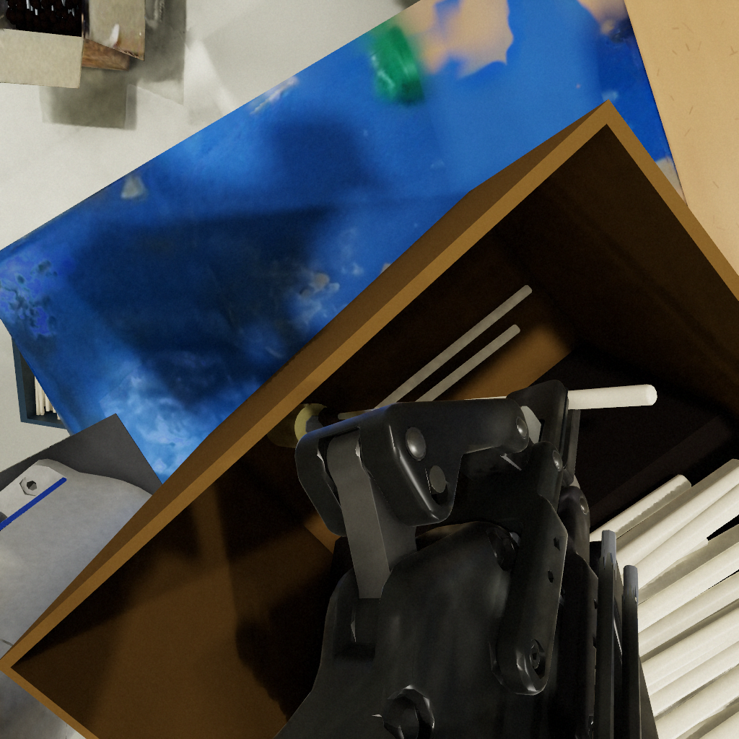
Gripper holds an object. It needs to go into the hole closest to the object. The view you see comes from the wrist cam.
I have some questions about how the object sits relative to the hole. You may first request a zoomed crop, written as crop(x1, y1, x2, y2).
crop(280, 360, 380, 460)
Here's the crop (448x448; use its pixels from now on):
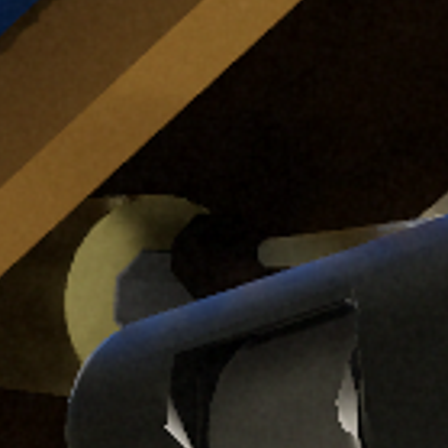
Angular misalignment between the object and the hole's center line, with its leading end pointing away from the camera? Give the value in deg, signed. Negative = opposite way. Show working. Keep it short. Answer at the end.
If it were straight, the object would be seen about 27° from end-on
It's seen about 30° from end-on
Its tail end leans 30 - 27 = 3° further from the camera, so its leading end points nearer to the camera
Answer: -3
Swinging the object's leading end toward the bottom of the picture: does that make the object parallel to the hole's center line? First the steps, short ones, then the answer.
Leading end at [192, 258]
30 mm back along its center line: [311, 250]
If it were straight, that would be at [299, 258]
The difference has a component of 8.7 px toward the top of the picture
At about 7.97 px/mm, that's 8.7 / 7.97 = 1.1 mm
Its tail end leans asin(1.1 / 30) = 2° that way, so its leading end points toward the bottom of the picture
Answer: no
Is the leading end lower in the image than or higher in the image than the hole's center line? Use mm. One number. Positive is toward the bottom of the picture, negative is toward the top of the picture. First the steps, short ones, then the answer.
Leading end at [192, 258], hole at [160, 300]
Gap along the axis ≈ 2.1 mm
Pushed straight in, it lands at [186, 258]
Its miss has a component of 41.8 px toward the top of the picture
Scale that way ≈ 7.33 px/mm
Offset = 41.8 / 7.33 = 5.7 mm
Answer: -5.7
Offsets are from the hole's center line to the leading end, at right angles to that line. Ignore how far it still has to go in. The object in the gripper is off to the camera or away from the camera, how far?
Away from the camera, 3.7 mm.
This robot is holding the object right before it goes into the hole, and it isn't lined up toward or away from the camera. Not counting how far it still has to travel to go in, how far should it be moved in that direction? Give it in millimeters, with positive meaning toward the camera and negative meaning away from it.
+3.7 mm
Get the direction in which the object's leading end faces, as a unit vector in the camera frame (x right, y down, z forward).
[-0.58, 0.11, 0.81]
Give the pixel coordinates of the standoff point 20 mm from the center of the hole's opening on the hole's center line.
[227, 302]
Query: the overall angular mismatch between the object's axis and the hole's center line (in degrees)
4°
